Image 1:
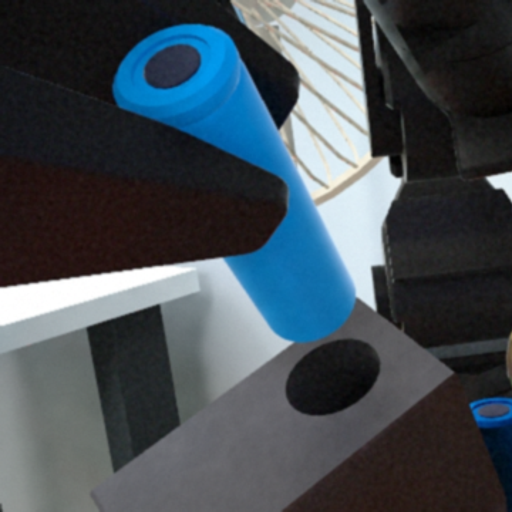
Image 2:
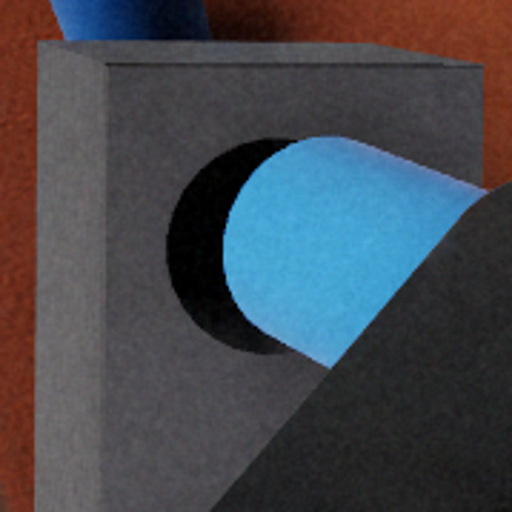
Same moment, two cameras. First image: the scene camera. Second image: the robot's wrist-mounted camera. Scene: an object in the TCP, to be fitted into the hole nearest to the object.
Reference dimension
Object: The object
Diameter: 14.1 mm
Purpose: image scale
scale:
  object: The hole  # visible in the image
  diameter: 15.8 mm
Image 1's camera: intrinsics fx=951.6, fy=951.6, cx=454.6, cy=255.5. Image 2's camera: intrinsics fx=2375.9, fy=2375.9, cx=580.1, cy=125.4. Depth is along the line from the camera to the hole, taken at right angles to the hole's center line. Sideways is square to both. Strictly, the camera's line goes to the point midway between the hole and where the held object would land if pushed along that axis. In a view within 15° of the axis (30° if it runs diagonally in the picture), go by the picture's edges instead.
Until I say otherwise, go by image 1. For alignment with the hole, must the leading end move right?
No
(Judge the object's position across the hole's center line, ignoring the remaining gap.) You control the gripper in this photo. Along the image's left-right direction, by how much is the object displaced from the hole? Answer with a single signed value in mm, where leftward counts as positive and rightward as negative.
-2 mm
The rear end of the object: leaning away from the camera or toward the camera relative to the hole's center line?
Toward
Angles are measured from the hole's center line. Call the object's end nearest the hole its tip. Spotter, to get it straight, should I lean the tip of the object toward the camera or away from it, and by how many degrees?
Toward the camera, 15°
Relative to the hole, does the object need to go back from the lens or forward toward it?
Forward toward the lens, 1 mm.
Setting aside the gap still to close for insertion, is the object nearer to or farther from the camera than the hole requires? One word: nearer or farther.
farther
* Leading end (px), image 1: x=312, y=304
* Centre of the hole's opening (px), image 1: x=332, y=375
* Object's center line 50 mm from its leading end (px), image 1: x=170, y=63
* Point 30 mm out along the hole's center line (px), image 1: x=258, y=234
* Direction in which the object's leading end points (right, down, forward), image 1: [0.19, 0.56, 0.81]
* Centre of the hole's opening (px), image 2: x=274, y=246
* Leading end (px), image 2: x=313, y=237
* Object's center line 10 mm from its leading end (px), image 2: x=386, y=271
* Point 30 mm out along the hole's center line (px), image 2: x=391, y=311
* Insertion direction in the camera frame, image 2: [-0.36, -0.08, 0.93]
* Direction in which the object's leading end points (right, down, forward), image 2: [-0.56, -0.18, 0.81]
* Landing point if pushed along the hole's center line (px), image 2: x=265, y=213
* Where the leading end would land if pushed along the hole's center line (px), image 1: x=342, y=364
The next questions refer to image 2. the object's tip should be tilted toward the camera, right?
no
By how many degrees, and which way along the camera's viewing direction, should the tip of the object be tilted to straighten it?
15° away from the camera
